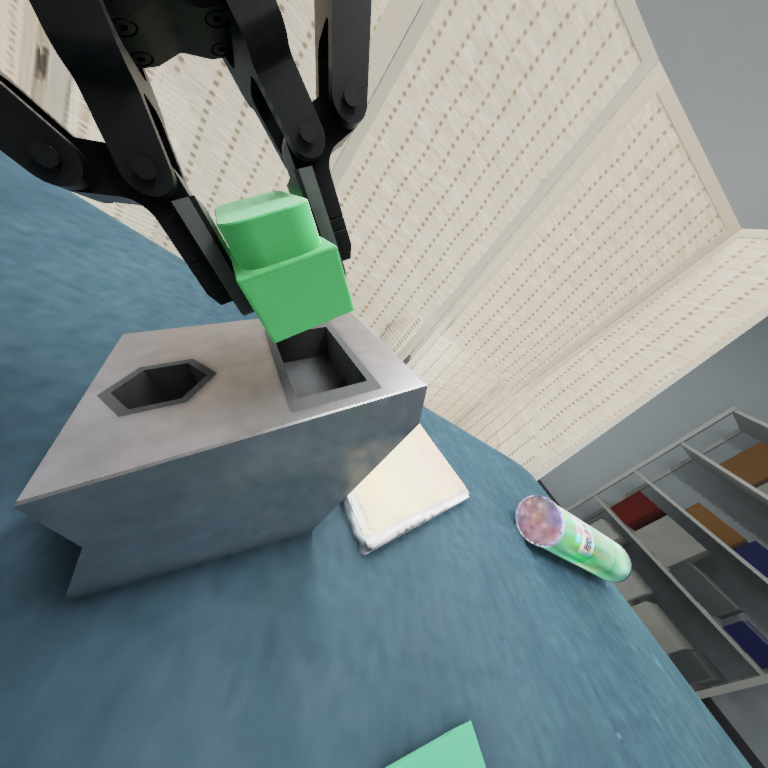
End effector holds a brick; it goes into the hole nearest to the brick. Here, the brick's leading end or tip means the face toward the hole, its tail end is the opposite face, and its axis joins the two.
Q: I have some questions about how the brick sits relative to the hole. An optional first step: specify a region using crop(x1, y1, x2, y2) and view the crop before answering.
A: crop(150, 130, 490, 470)
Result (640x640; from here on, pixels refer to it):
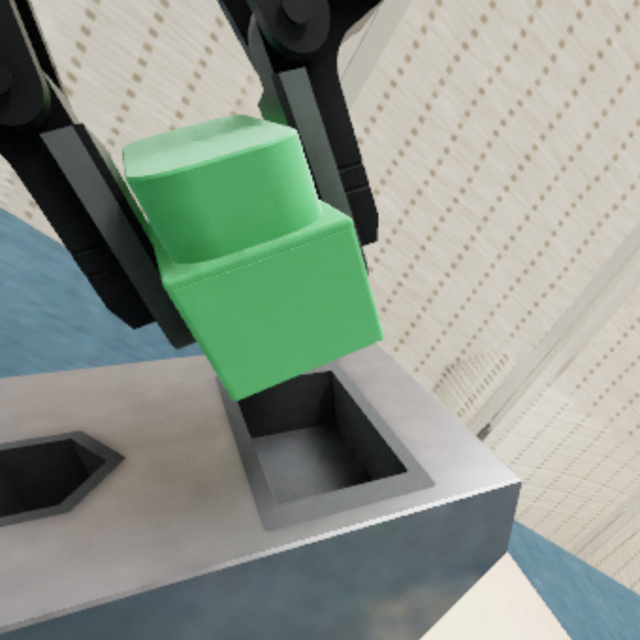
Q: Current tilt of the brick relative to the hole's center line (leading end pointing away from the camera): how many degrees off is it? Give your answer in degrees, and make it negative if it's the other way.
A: +5
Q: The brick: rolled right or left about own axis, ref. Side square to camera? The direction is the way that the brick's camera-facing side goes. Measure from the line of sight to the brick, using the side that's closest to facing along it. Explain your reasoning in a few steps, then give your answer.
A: Across its leading end, its midline runs from (209, 338) to (335, 290)
Square to the camera, that would run from (209, 337) to (337, 292)
So it's rolled about 4° right
=> right
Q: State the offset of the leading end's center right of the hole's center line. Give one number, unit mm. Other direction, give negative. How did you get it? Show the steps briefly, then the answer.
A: Leading end at (274, 314), hole at (309, 423)
Gap along the axis ≈ 31.5 mm
Pushed straight in, it lands at (291, 426)
Its miss has a component of 18.7 px left
Scale that way ≈ 3.66 px/mm
Offset = 18.7 / 3.66 = 5.1 mm
=> -5.1
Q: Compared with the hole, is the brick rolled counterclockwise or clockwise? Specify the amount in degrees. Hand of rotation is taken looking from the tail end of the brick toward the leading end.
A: 0 degrees
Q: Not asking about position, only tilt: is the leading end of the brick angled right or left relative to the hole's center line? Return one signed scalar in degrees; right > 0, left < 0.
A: +15
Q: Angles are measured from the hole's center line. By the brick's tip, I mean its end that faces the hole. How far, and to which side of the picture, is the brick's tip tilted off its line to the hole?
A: 15° to the right
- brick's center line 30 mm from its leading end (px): (210, 169)
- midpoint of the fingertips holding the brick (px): (259, 278)
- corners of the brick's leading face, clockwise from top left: (193, 296), (301, 257), (386, 338), (233, 403)
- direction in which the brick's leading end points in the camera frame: [0.16, 0.68, 0.71]
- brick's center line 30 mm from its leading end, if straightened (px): (252, 163)
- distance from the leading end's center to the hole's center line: 5.2 mm
